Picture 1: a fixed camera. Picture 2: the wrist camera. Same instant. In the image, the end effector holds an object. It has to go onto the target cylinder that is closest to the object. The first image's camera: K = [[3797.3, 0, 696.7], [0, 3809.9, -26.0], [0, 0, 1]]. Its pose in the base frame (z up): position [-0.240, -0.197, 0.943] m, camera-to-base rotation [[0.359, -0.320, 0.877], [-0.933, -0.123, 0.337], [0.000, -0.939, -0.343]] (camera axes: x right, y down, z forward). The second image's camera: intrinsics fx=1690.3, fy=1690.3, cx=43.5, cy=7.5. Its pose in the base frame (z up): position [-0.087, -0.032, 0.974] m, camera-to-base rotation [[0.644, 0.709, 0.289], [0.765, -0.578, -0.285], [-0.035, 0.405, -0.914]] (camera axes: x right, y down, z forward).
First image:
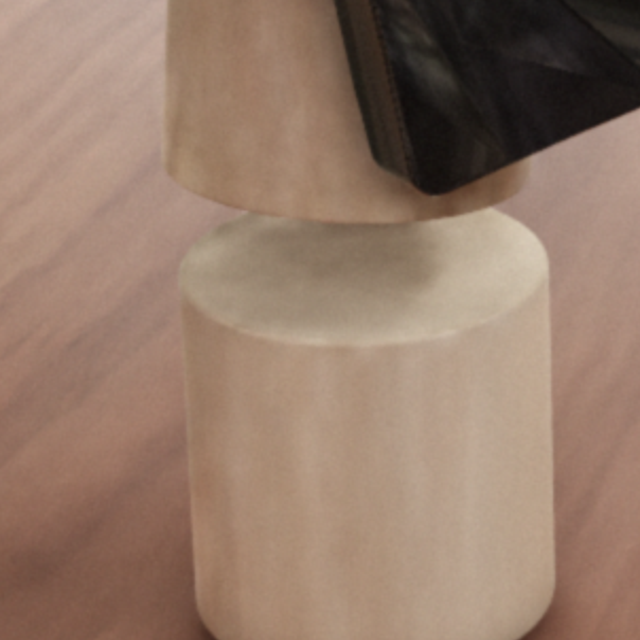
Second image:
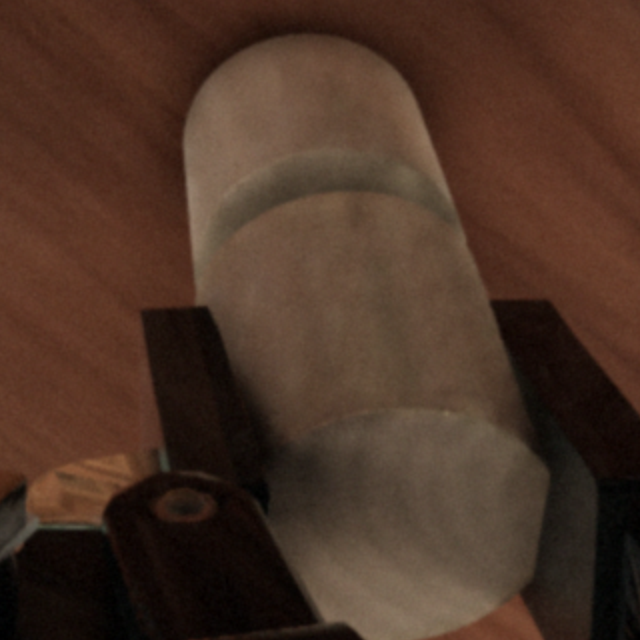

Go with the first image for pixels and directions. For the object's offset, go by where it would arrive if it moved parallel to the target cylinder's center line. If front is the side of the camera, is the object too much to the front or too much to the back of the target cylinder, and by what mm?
Too much to the front, 1.1 mm.
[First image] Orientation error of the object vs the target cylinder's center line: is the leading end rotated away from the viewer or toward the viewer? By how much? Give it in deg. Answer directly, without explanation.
5° toward
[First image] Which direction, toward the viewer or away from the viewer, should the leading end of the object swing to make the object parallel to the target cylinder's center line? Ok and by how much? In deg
5° away
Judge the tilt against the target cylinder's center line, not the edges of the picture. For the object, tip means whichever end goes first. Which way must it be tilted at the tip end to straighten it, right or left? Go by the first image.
right
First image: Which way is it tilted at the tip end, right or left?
left
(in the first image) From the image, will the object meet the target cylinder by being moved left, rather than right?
No
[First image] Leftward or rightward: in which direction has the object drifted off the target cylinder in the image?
Leftward
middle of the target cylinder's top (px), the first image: [364, 261]
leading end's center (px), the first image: [346, 165]
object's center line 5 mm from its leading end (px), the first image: [349, 103]
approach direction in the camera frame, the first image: [0.00, 0.94, 0.34]
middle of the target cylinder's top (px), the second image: [330, 270]
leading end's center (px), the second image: [336, 304]
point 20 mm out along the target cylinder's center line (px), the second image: [356, 385]
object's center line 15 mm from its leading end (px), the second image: [363, 408]
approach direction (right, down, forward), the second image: [0.04, -0.40, 0.91]
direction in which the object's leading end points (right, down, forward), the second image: [-0.02, -0.49, 0.87]
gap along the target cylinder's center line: 8.6 mm
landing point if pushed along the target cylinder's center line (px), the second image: [326, 258]
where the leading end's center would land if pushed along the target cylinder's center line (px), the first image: [350, 267]
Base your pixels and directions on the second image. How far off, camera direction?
1.6 mm too close to the camera.
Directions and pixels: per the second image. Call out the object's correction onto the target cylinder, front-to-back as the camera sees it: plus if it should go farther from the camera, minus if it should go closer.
+1.6 mm
